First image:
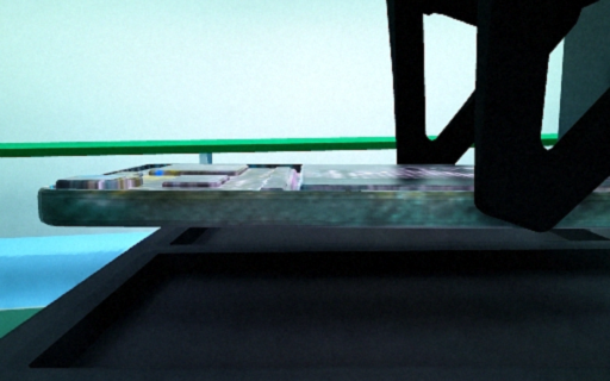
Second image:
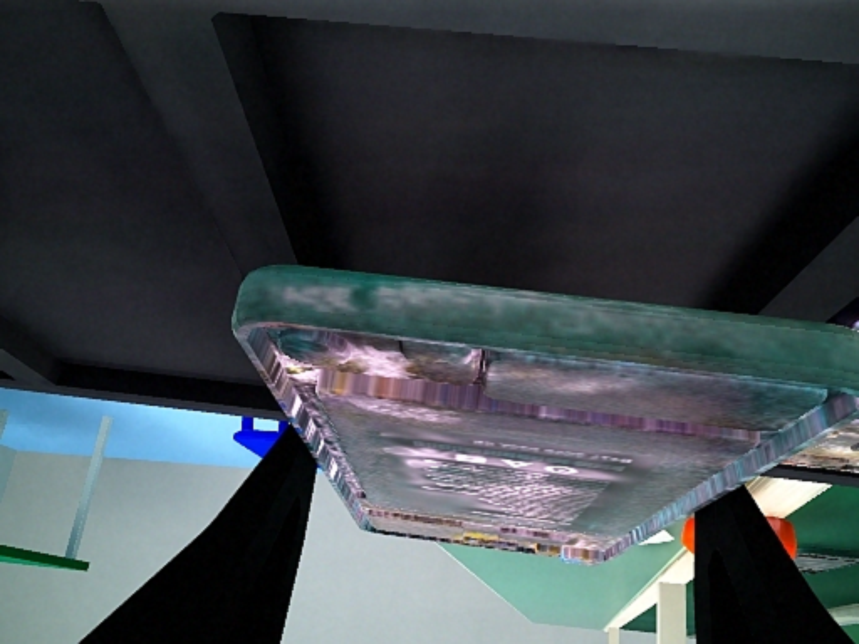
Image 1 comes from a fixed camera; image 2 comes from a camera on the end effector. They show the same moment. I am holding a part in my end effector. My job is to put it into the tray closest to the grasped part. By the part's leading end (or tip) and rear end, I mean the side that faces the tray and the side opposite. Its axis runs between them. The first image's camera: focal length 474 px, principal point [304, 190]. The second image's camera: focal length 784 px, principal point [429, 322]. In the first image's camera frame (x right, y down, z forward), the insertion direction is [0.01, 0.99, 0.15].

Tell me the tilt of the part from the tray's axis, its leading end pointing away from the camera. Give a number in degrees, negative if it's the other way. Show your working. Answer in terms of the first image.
If it were straight, the part would be seen about 80° from end-on
It's seen about 82° from end-on
Its rear end leans 82 - 80 = 2° farther from the camera, so its leading end points closer to the camera
Answer: -2
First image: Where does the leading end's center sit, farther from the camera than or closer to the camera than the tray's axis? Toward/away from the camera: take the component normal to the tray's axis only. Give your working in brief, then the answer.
The first image: leading end at [404, 200], tray at [422, 293]
The second image: leading end at [504, 460], tray at [512, 332]
Let g be the gap along the axis, d the offset away from the first image's camera, and s the offset to the right in the first image
s ≈ -5.4 mm
In the first image it looks 24.4 mm out along the axis: 0.94 g + 0.35 d + 0.01 s = 24.4
In the second image it looks 0.1 mm across the axis (right is positive): -0.96 d + 0.28 s = 0.1
Solving: g = 26.6 mm, d = -1.7 mm
Answer: closer
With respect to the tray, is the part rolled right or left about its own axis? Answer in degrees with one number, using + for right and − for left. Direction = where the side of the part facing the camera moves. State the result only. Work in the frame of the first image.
1
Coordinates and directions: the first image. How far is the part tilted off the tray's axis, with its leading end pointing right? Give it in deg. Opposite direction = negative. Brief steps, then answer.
Leading end at [404, 200]
10 mm back along its center line: [405, 164]
If it were straight, that would be at [405, 164]
The difference has a component of 0.4 px right
At about 3.76 px/mm, that's 0.4 / 3.76 = 0.1 mm
Its rear end leans asin(0.1 / 10) = 1° that way, so its leading end points left
Answer: -1
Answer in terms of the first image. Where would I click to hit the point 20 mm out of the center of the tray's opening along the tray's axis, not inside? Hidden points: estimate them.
[424, 224]
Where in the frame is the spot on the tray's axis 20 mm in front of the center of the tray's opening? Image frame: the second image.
[506, 422]
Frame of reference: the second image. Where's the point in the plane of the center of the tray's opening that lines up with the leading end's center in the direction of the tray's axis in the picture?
[512, 341]
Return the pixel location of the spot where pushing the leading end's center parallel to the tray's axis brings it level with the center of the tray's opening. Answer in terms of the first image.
[402, 293]
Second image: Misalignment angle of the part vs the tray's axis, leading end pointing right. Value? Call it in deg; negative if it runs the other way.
1
